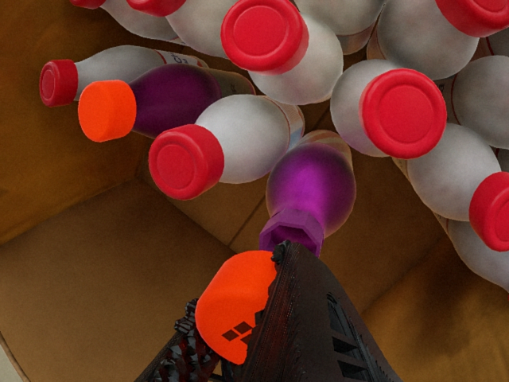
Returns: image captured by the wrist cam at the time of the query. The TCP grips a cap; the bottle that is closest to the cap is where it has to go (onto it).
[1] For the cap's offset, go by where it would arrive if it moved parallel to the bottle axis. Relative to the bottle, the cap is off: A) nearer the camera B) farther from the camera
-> A
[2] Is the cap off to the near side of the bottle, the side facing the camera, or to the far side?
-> near
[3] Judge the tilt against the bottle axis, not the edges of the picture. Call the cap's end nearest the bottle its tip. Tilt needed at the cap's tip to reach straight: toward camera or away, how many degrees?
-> Toward, 4°
